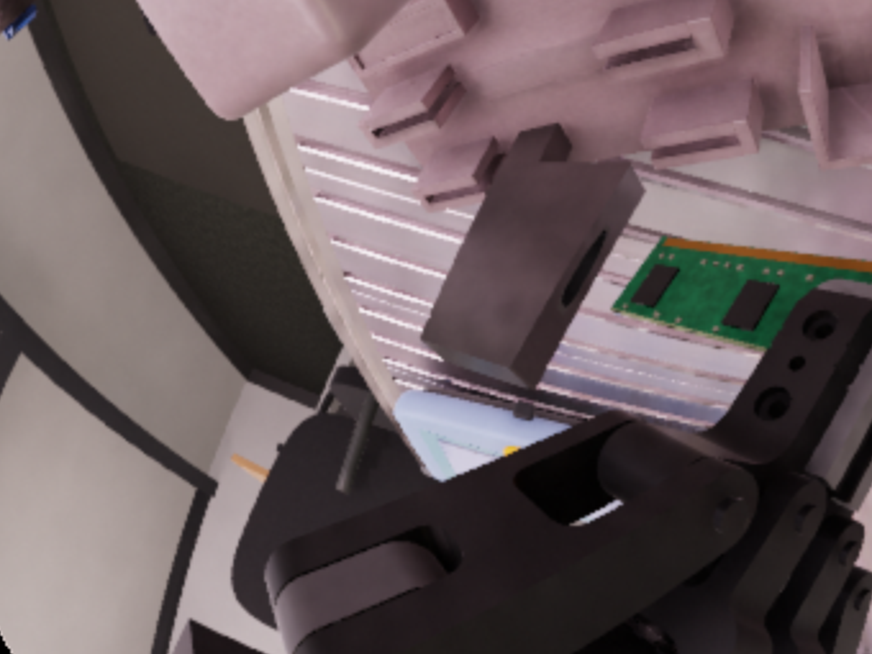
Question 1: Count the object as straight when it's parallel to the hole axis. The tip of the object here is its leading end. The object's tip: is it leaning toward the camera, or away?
away
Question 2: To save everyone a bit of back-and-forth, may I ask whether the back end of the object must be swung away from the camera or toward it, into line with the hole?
Away
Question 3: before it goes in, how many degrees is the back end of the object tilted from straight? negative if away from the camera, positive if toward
+15°
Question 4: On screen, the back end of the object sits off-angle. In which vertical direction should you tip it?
Up
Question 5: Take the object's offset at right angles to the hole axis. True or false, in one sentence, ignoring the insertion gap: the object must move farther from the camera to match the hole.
True, it must move farther from the camera.
